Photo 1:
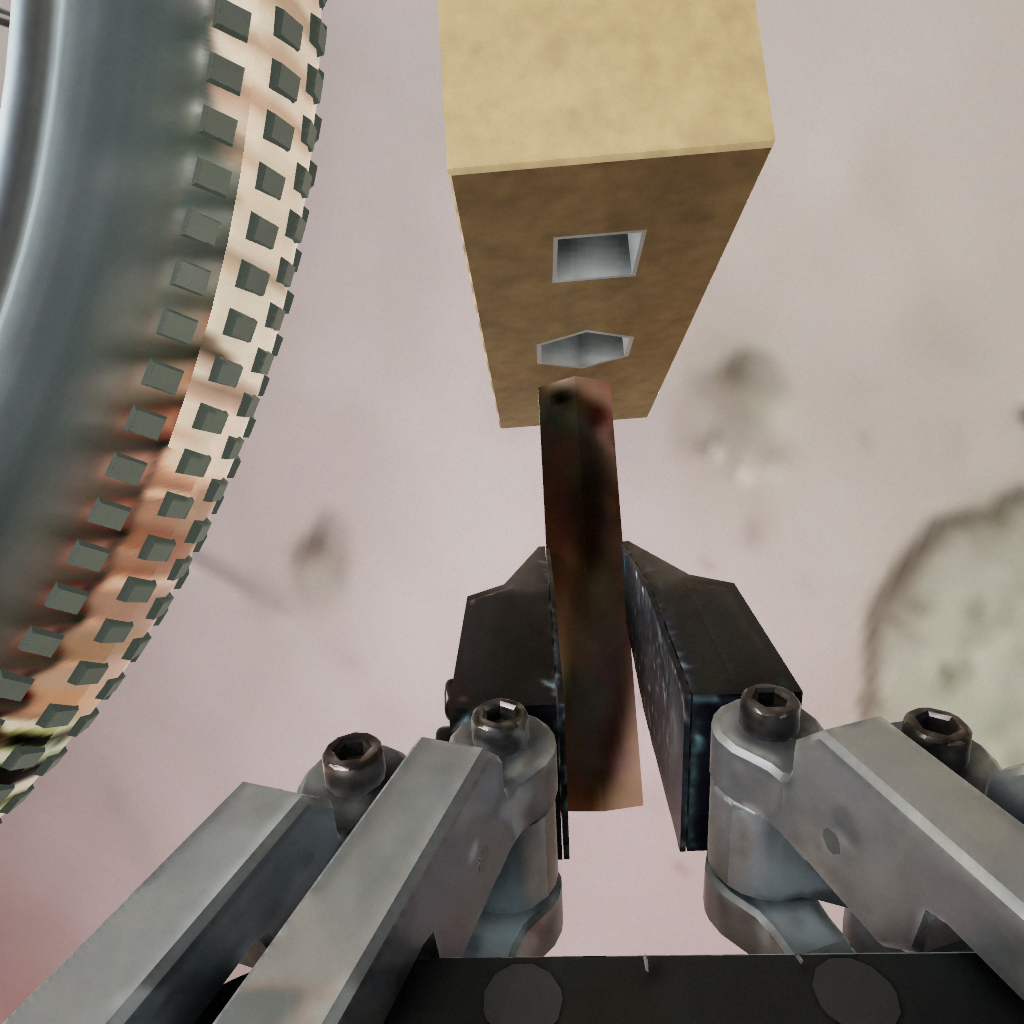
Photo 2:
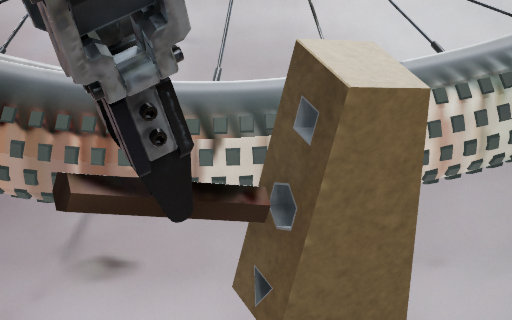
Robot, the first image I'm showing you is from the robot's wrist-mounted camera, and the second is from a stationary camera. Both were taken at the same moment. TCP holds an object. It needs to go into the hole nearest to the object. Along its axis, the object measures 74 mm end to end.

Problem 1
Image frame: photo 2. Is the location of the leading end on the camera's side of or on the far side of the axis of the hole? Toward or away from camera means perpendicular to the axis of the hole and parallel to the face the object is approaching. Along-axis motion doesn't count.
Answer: far side

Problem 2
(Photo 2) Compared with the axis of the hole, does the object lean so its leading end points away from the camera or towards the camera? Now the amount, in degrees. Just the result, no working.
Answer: 3° away

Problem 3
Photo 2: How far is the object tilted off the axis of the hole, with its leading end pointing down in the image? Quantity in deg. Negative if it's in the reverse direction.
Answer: 4

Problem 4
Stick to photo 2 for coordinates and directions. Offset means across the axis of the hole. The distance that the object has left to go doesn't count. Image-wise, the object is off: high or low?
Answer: High

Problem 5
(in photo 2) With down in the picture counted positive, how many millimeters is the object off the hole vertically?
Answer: -1 mm
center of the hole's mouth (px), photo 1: x=583, y=350
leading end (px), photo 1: x=573, y=392
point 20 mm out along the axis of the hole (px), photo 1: x=592, y=450
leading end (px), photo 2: x=259, y=204
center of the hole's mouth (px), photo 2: x=282, y=206
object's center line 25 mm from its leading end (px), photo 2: x=197, y=201
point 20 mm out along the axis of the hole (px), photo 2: x=232, y=208
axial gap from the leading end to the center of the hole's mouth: 8 mm
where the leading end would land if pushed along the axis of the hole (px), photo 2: x=278, y=203
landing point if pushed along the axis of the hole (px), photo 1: x=569, y=352
